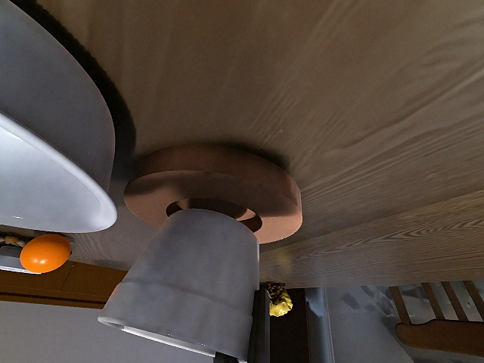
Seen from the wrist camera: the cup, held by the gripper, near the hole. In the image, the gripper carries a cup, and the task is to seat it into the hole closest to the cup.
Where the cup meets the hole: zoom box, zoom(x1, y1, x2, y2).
zoom(80, 93, 350, 363)
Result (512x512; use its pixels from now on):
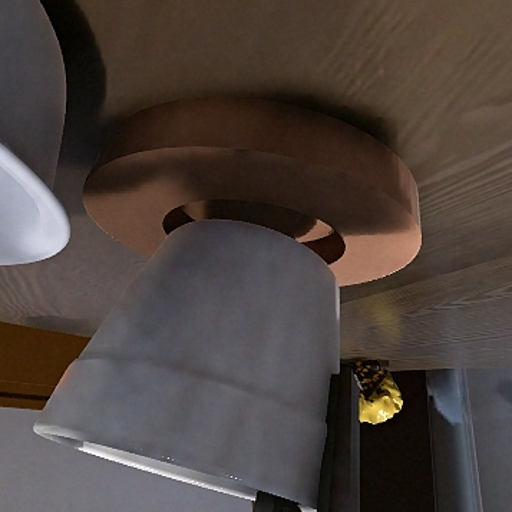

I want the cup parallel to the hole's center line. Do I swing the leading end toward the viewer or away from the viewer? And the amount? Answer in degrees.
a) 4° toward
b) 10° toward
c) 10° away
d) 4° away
b

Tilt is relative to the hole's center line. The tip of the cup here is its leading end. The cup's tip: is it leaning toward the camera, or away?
away

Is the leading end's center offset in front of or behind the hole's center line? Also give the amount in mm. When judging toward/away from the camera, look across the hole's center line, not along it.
In front, 4 mm

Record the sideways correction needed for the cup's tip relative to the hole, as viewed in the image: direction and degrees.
Left, 8°

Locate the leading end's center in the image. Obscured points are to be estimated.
(252, 270)

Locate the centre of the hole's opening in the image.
(255, 242)

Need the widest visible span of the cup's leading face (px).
176 px

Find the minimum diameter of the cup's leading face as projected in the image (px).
82 px

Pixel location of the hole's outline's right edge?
(342, 255)

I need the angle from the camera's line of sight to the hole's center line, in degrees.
69°

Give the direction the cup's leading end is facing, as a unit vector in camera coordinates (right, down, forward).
[0.20, -0.71, 0.68]

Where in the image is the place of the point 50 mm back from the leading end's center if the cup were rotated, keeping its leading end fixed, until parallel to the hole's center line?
(226, 418)

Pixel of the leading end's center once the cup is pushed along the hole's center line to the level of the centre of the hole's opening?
(257, 239)

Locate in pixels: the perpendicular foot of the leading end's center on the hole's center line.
(249, 273)
